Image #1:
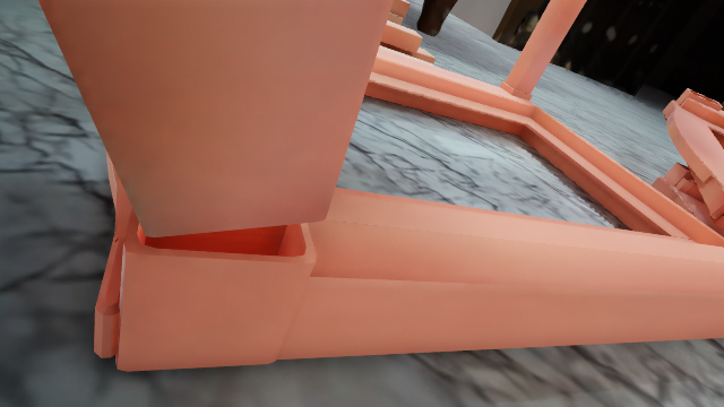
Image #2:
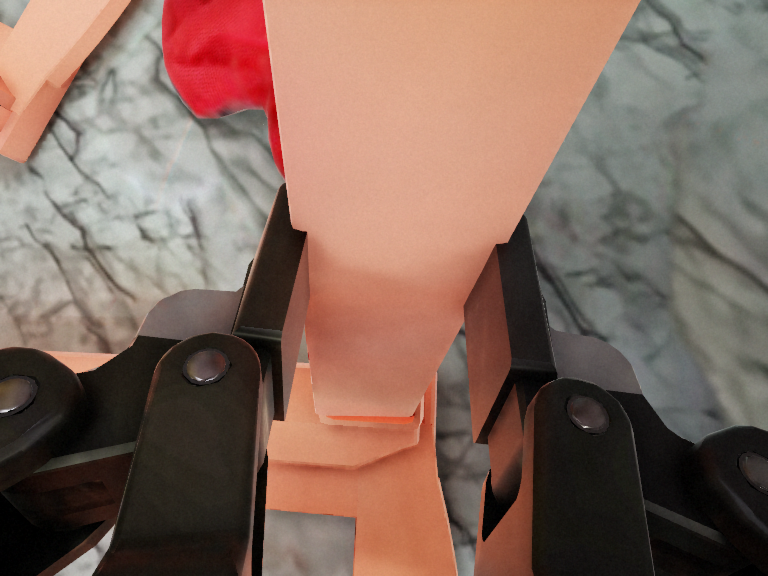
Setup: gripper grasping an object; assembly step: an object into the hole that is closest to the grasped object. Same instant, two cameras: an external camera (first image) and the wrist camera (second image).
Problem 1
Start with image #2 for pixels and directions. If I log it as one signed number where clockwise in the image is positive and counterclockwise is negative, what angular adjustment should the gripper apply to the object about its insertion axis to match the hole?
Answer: 4°
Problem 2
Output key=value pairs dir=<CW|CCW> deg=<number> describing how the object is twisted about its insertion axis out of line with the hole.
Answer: dir=CCW deg=4
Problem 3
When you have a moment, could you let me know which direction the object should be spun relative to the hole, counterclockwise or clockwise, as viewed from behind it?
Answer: Clockwise
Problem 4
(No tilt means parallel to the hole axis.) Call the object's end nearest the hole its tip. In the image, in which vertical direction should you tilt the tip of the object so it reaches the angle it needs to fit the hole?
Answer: Up
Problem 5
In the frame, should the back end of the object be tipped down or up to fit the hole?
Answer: down
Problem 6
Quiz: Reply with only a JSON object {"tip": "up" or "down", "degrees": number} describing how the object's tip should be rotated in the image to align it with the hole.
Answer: {"tip": "up", "degrees": 20}
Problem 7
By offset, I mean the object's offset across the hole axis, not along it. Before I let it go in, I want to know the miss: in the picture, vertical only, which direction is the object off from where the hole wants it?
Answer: Up
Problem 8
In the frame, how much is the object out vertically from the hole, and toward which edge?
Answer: 3.3 mm, toward the top edge
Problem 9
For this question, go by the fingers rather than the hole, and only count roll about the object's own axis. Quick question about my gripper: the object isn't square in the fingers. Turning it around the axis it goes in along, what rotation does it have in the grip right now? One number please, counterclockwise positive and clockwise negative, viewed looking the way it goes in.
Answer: 6°
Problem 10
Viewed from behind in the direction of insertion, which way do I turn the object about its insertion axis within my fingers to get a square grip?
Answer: Clockwise
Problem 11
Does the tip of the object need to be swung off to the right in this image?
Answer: Yes.
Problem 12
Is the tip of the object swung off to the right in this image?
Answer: No.
